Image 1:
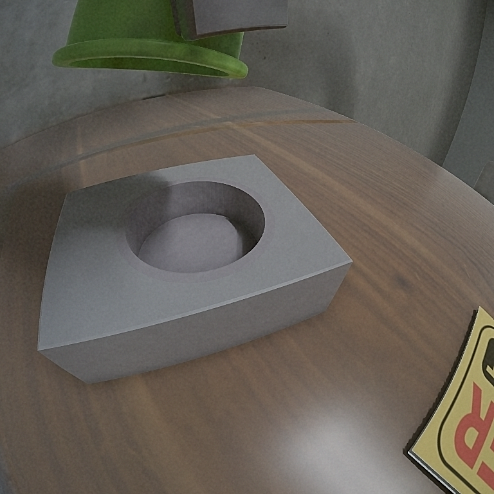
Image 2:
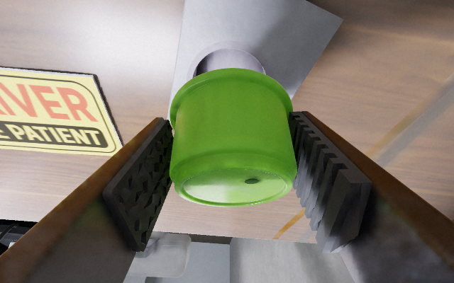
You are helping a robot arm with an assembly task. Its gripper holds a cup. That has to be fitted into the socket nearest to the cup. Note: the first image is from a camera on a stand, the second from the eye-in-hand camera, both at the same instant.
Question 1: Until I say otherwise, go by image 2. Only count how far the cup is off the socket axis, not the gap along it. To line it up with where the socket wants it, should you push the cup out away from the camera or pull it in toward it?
Push out
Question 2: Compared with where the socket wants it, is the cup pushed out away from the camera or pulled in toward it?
Pulled in
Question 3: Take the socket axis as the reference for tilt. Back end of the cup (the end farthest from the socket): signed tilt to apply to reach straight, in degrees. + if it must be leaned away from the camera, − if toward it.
-15°
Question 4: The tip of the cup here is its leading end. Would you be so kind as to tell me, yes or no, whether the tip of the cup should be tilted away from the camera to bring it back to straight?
Yes
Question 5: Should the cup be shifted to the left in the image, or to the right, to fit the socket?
It should be shifted to the left.
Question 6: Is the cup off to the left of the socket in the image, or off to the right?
It's off to the right.
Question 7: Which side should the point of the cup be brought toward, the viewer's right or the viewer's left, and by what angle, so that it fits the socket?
The viewer's right, 2°
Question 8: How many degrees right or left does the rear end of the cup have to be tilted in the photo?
2° left.
